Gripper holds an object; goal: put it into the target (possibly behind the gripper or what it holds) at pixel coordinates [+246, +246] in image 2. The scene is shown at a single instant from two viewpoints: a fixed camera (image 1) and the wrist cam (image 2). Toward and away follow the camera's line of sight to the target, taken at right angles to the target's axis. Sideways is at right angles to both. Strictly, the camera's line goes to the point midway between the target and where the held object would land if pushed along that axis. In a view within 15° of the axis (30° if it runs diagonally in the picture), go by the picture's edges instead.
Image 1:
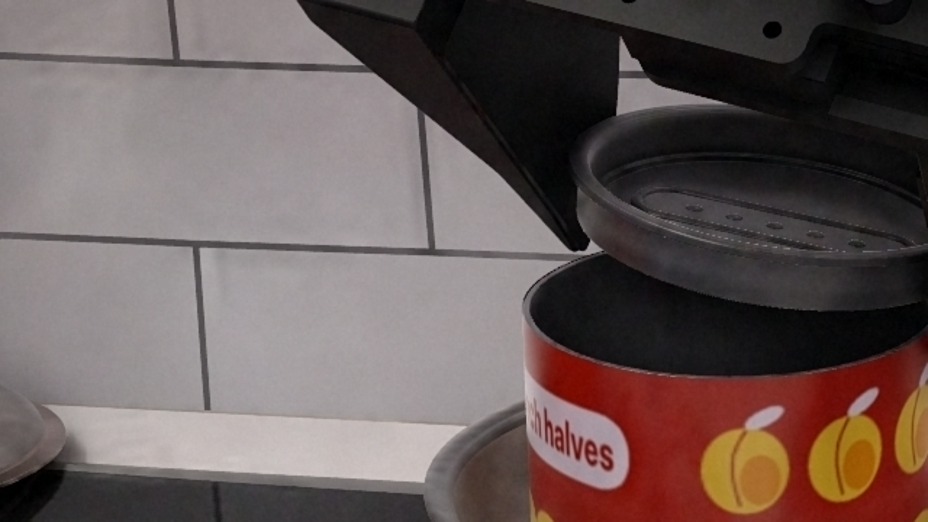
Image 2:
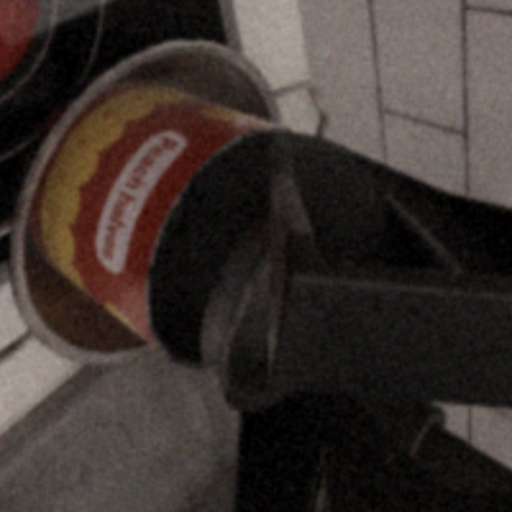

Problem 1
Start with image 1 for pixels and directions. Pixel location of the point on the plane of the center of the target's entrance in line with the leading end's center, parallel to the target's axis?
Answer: [774, 299]
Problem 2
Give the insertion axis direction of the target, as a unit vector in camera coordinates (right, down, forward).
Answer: [0.05, 0.94, 0.33]
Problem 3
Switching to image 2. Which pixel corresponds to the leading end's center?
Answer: [288, 273]
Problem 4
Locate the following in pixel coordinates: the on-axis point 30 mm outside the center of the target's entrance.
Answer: [338, 296]
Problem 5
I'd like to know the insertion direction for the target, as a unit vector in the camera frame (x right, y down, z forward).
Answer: [-0.74, -0.24, 0.63]
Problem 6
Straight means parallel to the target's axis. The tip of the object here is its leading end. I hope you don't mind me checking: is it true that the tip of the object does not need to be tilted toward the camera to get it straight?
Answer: Yes
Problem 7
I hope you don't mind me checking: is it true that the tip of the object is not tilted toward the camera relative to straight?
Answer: No
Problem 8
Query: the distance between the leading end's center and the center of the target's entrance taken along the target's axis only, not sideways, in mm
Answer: 10.5 mm
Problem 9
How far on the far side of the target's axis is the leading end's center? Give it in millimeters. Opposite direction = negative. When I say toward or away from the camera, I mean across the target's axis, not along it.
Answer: 7.1
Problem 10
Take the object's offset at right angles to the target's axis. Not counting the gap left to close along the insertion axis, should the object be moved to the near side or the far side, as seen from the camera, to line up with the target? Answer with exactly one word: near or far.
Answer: near
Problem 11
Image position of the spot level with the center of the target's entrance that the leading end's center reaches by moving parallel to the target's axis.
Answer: [259, 257]
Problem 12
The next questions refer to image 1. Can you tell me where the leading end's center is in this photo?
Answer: [773, 235]
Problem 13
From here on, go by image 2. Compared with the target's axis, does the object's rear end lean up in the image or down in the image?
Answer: Down
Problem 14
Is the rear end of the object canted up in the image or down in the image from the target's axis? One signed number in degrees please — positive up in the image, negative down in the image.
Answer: -5
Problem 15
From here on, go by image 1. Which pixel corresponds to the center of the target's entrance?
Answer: [730, 305]
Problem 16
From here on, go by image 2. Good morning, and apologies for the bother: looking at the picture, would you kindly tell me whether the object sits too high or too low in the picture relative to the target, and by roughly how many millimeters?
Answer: Too low, by 0.8 mm
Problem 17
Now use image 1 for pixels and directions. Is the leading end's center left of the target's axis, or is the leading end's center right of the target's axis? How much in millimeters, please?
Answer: Right, 6.8 mm
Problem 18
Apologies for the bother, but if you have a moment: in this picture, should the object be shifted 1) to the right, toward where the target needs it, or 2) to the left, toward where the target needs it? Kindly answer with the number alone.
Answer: 2
